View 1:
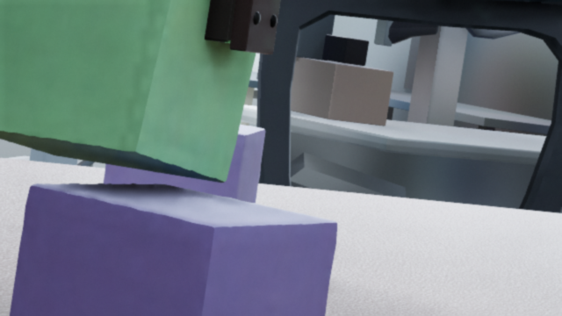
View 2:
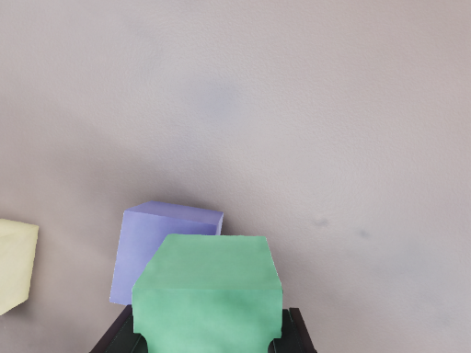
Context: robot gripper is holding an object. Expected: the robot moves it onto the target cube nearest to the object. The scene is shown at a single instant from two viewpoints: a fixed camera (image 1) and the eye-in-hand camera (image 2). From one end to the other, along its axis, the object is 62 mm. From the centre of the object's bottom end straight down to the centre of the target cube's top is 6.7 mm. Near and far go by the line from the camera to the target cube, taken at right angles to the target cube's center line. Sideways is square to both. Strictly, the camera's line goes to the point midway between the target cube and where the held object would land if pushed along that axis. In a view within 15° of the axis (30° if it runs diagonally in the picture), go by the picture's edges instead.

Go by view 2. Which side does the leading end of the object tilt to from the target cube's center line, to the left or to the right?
left
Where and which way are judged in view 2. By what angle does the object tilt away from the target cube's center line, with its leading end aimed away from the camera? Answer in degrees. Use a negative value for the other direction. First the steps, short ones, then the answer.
Leading end at (216, 280)
50 mm back along its center line: (210, 337)
If it were straight, that would be at (207, 321)
The difference has a component of 14.3 px further from the camera
At about 2.23 px/mm, that's 14.3 / 2.23 = 6.4 mm
Its back end leans asin(6.4 / 50) = 7° that way, so its leading end points nearer to the camera
Final answer: -7
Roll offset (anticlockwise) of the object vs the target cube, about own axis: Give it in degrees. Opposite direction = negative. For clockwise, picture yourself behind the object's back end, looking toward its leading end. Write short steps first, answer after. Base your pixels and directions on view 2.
Across its leading end, its midline runs from (168, 280) to (264, 281)
Matched to the target cube, that would run from (169, 273) to (263, 288)
So it's rolled about 9° anticlockwise
Final answer: +9
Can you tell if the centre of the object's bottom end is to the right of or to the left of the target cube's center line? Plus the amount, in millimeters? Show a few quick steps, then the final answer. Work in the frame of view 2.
Leading end at (216, 280), target cube at (162, 264)
Gap along the axis ≈ 6.7 mm
Pushed straight on, it lands at (217, 277)
Its miss has a component of 54.6 px to the right
Scale that way ≈ 1.62 px/mm
Offset = 54.6 / 1.62 = 33.7 mm
Final answer: 33.7 mm right
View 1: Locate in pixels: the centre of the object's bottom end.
(91, 155)
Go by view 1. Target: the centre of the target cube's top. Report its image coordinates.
(186, 201)
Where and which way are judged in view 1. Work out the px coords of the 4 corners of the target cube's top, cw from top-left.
(26, 181), (163, 183), (340, 221), (214, 223)
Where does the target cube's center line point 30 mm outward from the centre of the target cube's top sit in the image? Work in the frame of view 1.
(203, 89)
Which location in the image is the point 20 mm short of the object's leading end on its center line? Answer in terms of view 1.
(105, 83)
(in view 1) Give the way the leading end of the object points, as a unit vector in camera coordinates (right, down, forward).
[-0.19, 0.98, -0.08]
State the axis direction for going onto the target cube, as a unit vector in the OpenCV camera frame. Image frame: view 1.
[-0.15, 0.99, 0.07]
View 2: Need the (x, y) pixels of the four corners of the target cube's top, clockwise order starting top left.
(123, 208), (218, 225), (201, 319), (108, 303)
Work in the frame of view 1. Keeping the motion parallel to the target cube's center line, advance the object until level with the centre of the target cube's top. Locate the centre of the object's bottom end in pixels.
(88, 179)
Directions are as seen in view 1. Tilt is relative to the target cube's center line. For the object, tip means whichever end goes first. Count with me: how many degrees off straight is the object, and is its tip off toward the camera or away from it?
8 degrees, toward the camera.
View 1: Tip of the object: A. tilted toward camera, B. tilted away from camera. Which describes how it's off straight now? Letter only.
A
